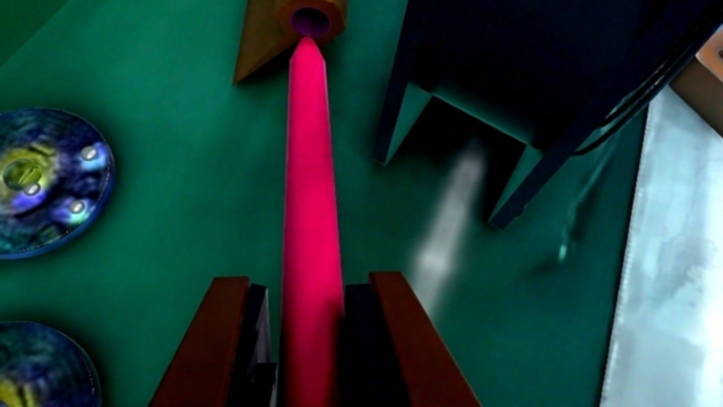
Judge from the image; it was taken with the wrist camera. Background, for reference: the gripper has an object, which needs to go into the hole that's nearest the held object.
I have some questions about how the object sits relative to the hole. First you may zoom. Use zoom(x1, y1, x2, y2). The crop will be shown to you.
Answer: zoom(210, 0, 410, 200)
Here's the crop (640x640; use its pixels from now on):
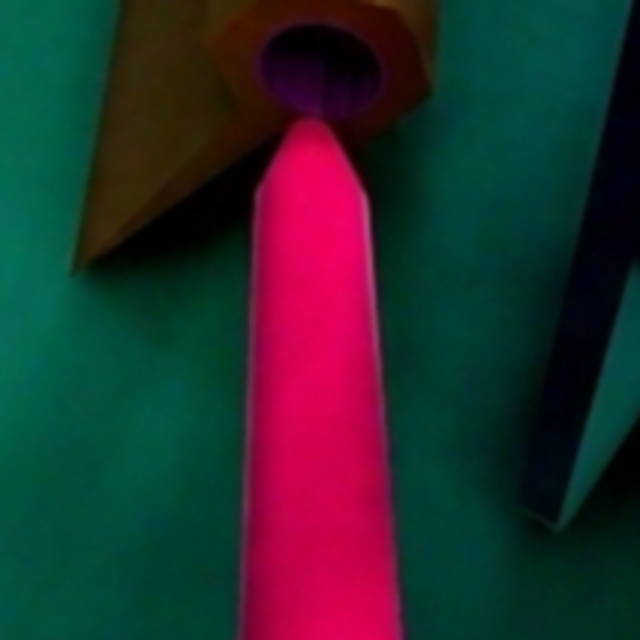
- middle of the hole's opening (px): (321, 71)
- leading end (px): (309, 142)
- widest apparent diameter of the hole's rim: 124 px
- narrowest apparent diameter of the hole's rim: 90 px
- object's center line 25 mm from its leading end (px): (313, 301)
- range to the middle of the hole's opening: 13.3 cm
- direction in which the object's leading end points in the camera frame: [-0.09, -0.66, 0.75]
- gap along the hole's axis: 0.17 cm
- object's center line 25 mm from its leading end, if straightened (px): (280, 409)
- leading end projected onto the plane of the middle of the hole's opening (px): (311, 125)
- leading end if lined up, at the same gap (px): (319, 88)
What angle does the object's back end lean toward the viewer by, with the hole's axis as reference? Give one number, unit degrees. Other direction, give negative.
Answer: +24
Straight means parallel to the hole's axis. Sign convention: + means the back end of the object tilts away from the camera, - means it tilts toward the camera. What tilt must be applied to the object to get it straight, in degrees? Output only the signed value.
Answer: +24
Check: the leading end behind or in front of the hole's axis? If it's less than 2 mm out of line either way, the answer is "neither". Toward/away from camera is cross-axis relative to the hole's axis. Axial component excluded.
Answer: behind
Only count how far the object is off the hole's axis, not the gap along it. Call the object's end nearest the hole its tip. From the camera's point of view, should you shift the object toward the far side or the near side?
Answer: The near side
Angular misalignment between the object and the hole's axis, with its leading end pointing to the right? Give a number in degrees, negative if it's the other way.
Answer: -3
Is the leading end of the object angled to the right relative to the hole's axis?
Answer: no
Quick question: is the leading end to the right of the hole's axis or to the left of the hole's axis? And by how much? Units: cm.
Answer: left, 0.03 cm
